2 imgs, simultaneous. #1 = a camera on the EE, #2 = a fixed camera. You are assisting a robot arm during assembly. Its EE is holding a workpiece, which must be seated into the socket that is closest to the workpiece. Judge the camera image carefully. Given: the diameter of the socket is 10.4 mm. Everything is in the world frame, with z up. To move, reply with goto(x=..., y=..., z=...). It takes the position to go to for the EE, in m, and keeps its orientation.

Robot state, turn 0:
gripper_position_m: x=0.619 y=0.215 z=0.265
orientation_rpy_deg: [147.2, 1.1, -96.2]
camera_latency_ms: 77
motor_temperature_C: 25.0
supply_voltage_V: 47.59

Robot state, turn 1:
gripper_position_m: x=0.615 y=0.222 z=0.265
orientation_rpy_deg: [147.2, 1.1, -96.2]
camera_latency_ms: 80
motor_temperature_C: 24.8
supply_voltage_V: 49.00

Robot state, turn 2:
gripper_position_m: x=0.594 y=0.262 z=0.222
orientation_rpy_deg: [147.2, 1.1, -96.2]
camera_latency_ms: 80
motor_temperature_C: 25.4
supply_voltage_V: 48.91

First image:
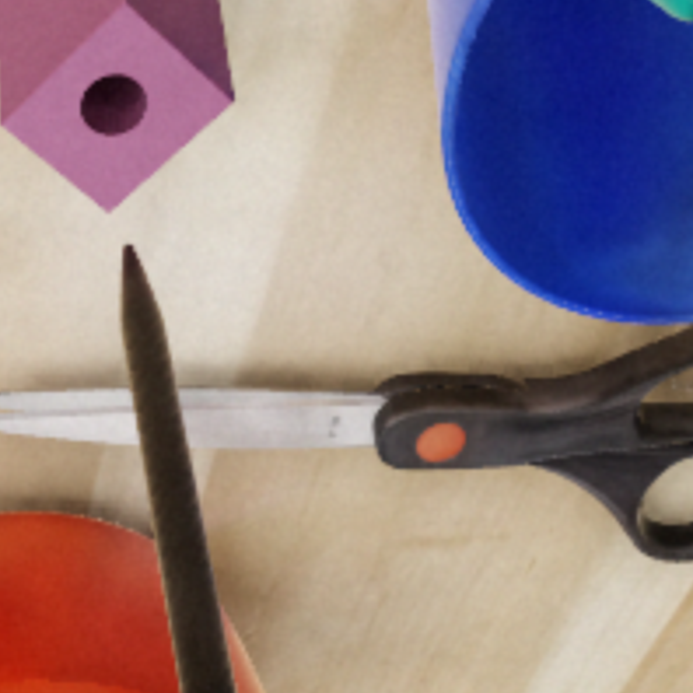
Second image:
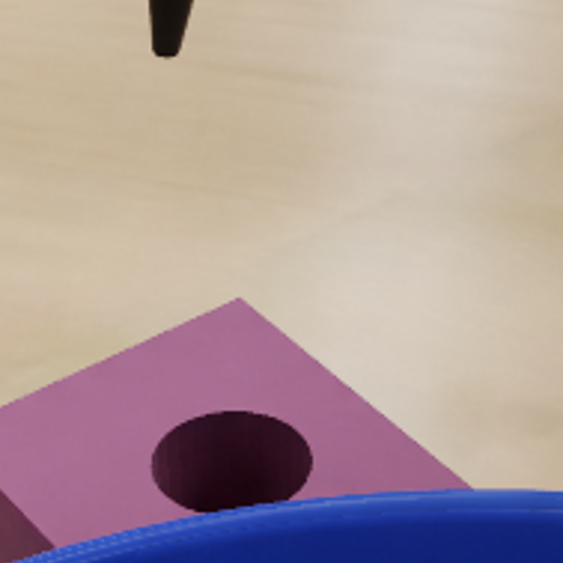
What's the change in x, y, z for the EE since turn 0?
x=-0.025 y=0.047 z=-0.043

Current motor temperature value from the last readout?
25.4 C

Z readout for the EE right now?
0.222 m
